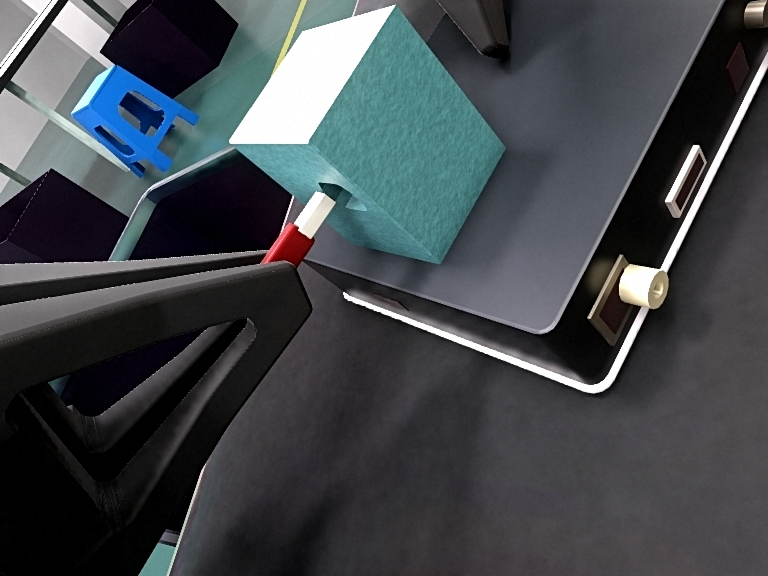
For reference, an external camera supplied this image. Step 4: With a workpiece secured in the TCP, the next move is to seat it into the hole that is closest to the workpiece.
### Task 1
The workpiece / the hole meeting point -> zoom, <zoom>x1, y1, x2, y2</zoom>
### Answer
<zoom>270, 150, 410, 290</zoom>
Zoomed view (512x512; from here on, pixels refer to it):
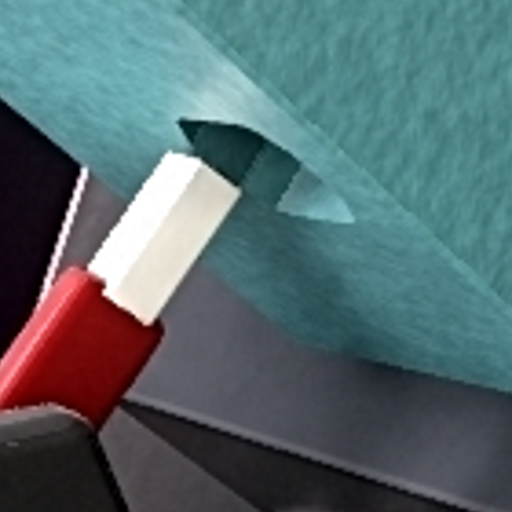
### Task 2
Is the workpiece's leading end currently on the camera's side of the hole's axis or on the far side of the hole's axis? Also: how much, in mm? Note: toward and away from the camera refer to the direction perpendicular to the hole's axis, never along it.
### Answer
Far side, 3.1 mm
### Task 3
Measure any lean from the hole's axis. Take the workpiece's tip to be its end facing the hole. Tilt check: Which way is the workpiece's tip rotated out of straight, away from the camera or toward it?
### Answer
The tip is rotated 9.6° toward the camera.
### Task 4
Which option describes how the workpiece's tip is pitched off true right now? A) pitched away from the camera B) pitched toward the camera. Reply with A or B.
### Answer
B
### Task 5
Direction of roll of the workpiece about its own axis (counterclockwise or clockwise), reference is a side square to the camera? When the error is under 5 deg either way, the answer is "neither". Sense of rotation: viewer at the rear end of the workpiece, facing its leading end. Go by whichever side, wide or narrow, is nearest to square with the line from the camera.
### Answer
Clockwise
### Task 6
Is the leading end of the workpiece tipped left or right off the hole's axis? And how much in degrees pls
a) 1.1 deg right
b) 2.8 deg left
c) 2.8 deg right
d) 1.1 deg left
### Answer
c
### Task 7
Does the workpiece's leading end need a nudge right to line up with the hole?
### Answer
Yes
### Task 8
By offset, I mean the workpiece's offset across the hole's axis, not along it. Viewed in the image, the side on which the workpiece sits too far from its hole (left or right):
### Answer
Left
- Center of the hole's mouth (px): (265, 171)
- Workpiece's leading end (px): (205, 170)
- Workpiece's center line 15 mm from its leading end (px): (74, 361)
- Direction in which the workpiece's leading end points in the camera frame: [0.56, -0.83, 0.02]
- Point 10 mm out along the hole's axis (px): (184, 302)
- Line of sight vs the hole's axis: 74.0 deg
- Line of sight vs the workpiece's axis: 84.5 deg
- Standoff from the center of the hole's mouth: 1.2 mm
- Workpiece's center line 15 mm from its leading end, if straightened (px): (85, 364)
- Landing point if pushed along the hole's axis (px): (215, 155)
